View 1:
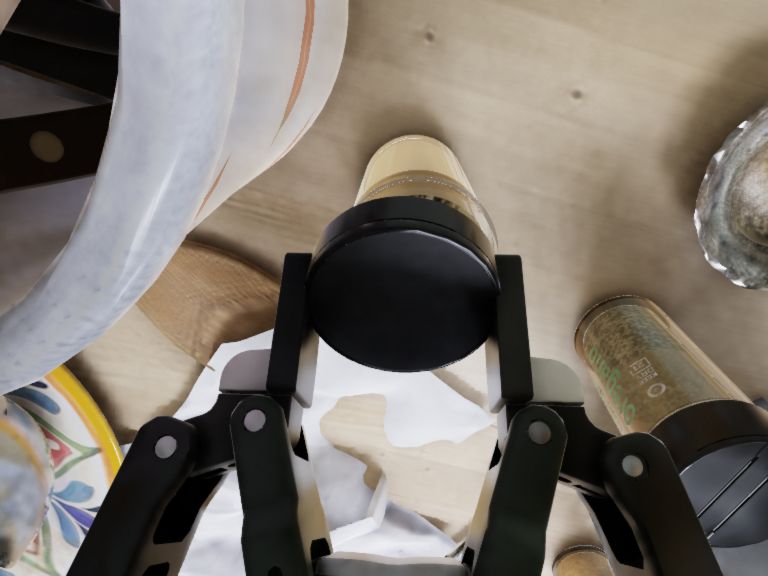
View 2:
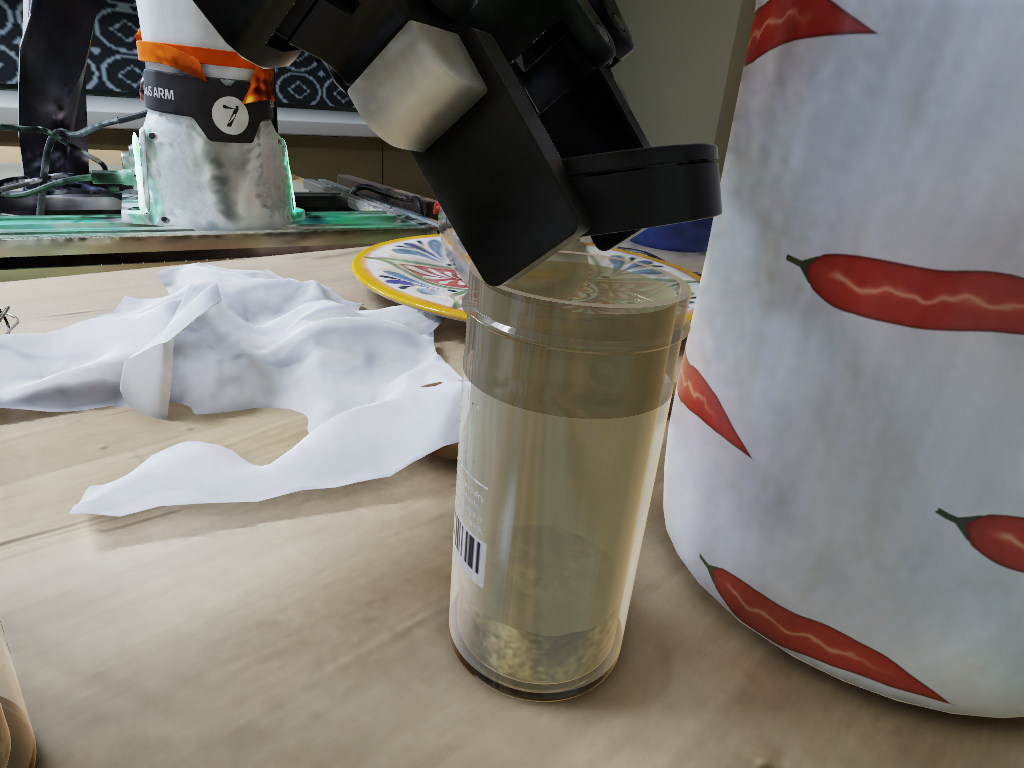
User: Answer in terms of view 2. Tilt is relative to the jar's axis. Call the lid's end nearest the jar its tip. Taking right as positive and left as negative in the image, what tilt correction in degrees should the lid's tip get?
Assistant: -13°
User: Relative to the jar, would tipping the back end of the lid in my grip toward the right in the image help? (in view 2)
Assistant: Yes
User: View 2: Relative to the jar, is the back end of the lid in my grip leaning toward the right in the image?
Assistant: No
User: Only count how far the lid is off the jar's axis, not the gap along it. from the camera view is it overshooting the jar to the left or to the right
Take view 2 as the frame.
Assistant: to the right
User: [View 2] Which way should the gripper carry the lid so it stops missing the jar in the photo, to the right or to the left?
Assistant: It should carry it to the left.
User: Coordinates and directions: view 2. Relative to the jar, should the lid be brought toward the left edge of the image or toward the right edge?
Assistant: It should be brought toward the left edge.
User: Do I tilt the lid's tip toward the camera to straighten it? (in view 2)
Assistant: No.
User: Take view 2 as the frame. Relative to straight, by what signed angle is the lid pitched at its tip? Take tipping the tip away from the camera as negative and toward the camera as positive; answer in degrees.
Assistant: +8°
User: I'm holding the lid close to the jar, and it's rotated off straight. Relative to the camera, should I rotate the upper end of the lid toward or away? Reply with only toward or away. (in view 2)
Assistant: toward
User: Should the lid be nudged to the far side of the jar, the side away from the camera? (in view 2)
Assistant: No
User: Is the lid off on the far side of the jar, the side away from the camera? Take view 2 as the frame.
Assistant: Yes
